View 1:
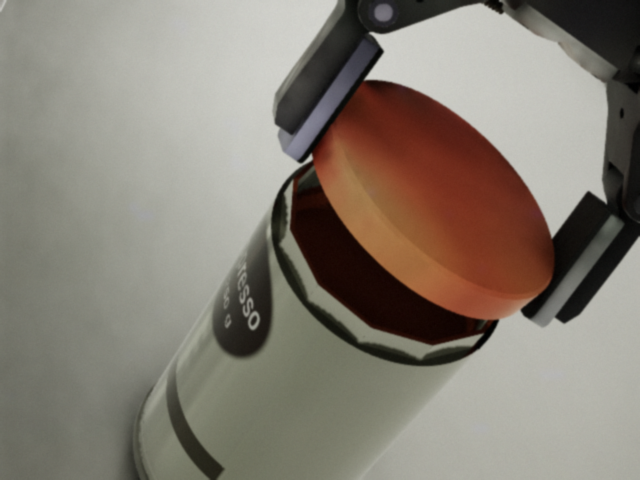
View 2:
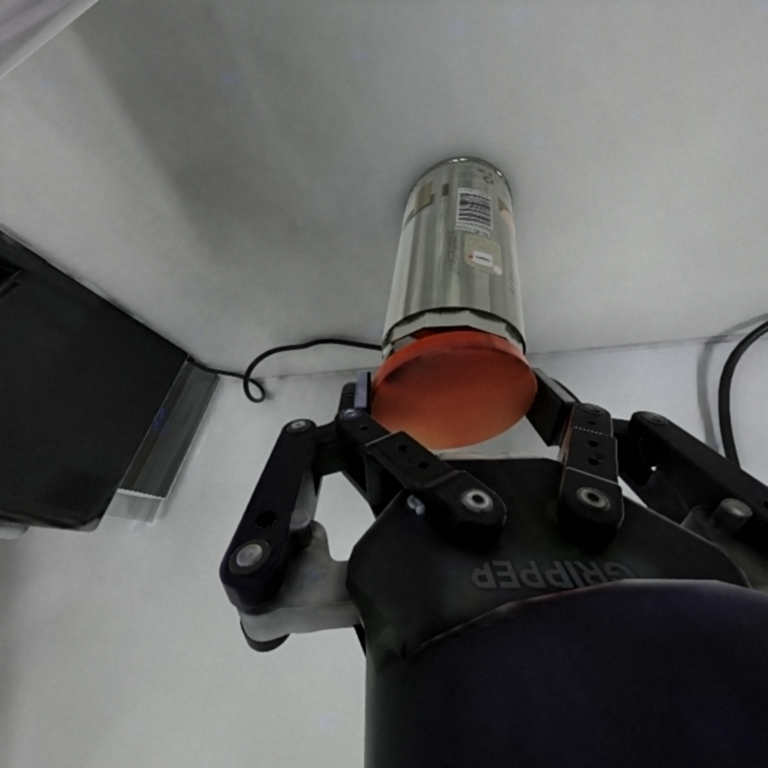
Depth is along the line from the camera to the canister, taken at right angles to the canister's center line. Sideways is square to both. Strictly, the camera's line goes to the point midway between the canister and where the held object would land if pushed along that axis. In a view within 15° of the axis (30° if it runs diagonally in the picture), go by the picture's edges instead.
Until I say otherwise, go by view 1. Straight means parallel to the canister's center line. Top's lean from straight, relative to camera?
15° away from the camera.
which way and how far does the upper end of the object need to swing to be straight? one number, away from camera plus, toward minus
-15°
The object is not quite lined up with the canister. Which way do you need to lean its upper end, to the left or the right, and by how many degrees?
To the left, 6°
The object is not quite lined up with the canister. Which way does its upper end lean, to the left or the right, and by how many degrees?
To the right, 6°
